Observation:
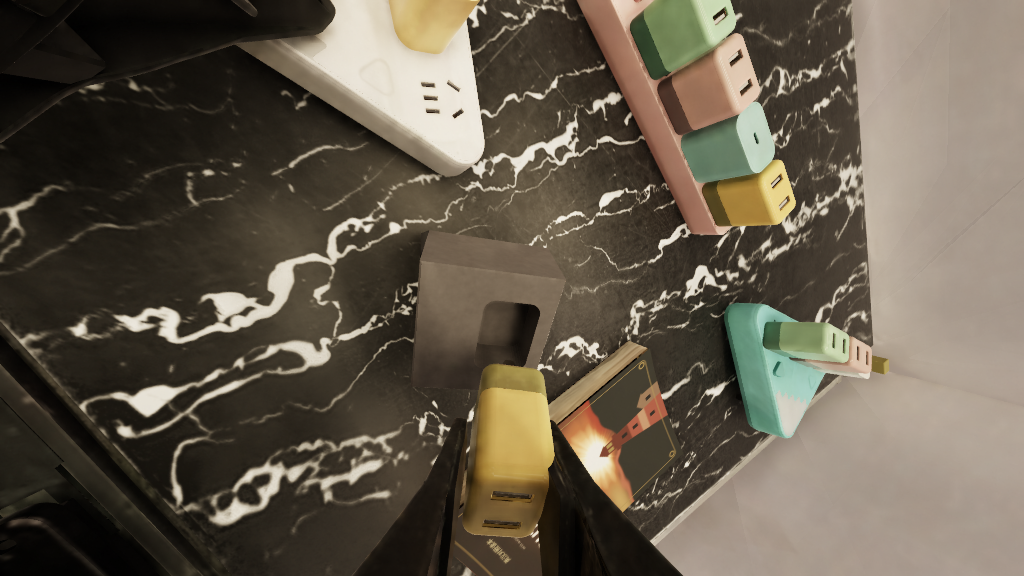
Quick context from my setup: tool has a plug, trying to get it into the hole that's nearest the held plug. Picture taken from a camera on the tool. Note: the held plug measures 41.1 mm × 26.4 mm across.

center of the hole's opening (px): (506, 338)
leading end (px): (506, 370)
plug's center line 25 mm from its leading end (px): (506, 413)
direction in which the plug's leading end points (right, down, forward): [-0.02, -0.51, 0.86]
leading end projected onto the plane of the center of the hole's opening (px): (504, 358)
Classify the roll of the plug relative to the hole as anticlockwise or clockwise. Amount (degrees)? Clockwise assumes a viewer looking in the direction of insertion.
1° anticlockwise
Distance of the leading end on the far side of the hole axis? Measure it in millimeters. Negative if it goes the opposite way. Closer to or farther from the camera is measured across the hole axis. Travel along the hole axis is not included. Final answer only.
13
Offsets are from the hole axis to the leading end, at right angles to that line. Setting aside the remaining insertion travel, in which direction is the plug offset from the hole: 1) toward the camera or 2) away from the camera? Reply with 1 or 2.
2
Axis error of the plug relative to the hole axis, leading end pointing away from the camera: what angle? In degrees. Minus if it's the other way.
0
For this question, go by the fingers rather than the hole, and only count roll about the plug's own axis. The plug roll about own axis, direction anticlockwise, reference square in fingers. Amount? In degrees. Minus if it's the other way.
-6
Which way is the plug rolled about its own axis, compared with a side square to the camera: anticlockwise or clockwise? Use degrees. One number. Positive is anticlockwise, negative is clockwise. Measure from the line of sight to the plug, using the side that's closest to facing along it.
-11
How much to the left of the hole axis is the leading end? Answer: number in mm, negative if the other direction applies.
2
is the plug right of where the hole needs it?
no
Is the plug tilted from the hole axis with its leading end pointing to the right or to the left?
right
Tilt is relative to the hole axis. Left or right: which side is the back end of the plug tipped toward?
Left
